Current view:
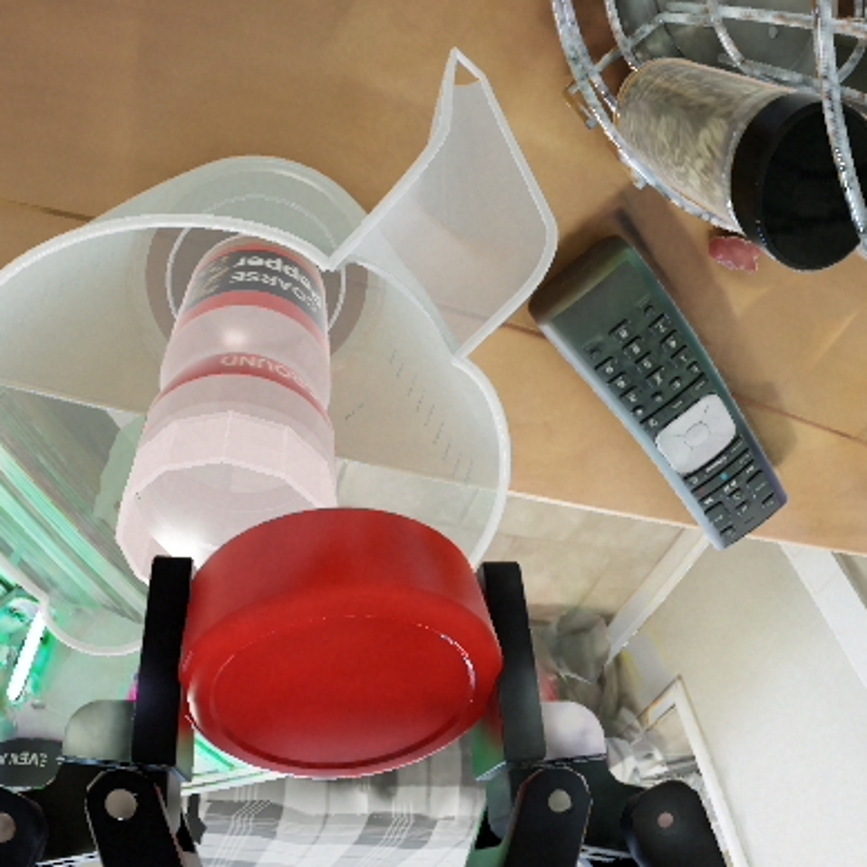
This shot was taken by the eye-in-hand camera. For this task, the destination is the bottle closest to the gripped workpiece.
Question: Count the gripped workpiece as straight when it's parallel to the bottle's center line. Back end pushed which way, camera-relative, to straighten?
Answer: Away from the camera.
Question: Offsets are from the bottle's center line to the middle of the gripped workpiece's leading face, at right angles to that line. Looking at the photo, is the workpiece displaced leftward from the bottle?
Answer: No
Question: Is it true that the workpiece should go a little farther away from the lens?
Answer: Yes
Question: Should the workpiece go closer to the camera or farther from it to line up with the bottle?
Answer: Farther
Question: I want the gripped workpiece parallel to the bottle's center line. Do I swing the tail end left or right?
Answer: left
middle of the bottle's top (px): [225, 546]
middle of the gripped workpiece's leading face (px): [332, 620]
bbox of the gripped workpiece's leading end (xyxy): [184, 504, 478, 705]
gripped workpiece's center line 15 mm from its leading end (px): [339, 683]
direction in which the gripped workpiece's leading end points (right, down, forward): [-0.10, -0.48, 0.87]
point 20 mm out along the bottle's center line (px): [216, 619]
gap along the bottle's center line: 22.6 mm
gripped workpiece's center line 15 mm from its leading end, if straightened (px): [335, 688]
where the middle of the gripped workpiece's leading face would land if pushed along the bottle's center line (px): [329, 534]
